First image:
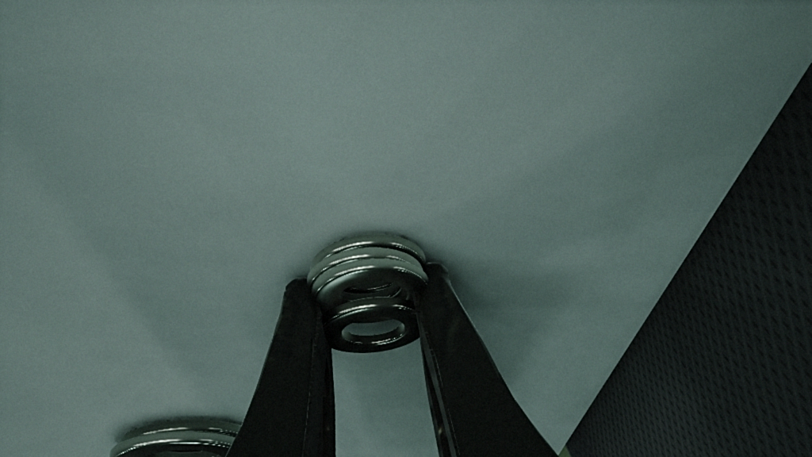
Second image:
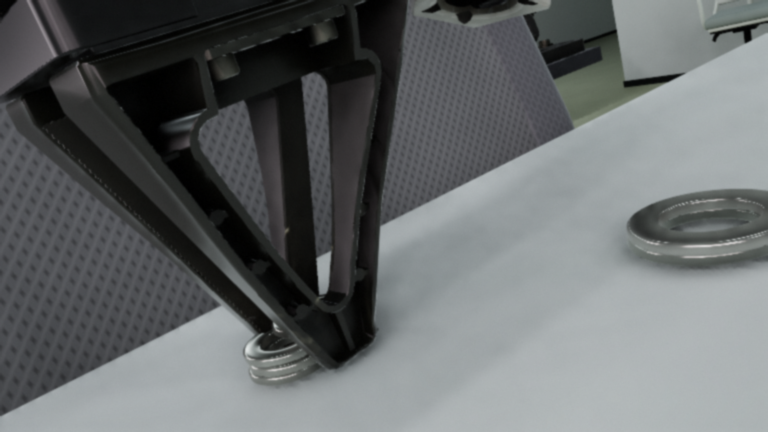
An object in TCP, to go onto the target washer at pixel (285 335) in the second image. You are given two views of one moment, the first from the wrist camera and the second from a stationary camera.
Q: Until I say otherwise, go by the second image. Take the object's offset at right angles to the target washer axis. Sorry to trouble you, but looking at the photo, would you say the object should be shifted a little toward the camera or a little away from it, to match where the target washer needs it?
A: toward

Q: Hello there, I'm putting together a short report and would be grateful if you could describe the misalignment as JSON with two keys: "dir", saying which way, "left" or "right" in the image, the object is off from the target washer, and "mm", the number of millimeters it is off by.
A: {"dir": "right", "mm": 7}

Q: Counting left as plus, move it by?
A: 7 mm
